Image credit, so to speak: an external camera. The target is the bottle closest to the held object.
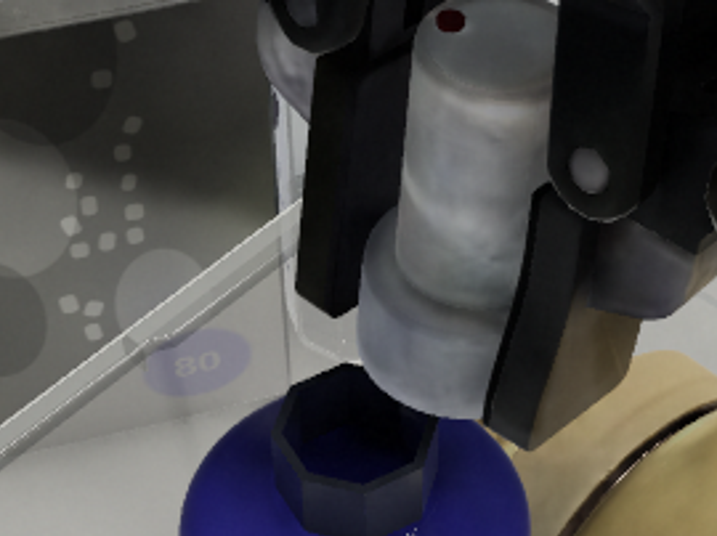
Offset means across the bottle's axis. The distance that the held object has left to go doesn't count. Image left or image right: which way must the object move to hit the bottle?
Image left
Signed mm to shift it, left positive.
14 mm
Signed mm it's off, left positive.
-14 mm
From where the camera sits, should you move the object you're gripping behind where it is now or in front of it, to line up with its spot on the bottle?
In front
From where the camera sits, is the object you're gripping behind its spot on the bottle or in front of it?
Behind
